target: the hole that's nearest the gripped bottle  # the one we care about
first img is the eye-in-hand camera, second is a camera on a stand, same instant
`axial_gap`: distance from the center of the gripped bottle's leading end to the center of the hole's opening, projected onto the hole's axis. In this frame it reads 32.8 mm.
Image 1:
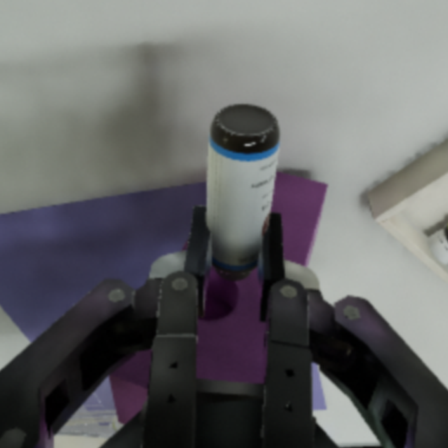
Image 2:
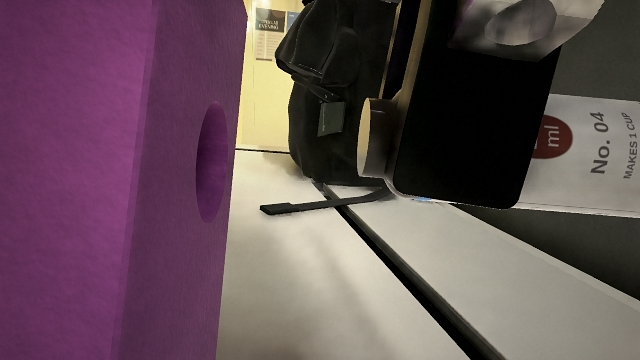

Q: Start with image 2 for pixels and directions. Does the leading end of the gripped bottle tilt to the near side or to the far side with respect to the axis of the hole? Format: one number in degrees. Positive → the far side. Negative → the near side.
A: 1

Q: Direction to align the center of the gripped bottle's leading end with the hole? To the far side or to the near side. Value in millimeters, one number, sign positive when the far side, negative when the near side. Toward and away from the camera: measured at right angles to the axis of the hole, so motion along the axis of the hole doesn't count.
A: 11.6

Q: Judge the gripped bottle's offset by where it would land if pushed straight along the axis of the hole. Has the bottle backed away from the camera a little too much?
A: No
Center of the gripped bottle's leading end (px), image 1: [233, 265]
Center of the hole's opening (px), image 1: [209, 294]
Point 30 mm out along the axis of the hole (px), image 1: [210, 250]
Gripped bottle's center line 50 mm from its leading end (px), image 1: [241, 170]
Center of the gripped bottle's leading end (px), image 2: [363, 137]
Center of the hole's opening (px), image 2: [214, 163]
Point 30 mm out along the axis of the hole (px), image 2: [341, 173]
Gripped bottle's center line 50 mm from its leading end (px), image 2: [599, 157]
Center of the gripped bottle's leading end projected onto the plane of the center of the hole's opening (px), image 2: [202, 124]
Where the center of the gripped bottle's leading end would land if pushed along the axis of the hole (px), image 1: [230, 313]
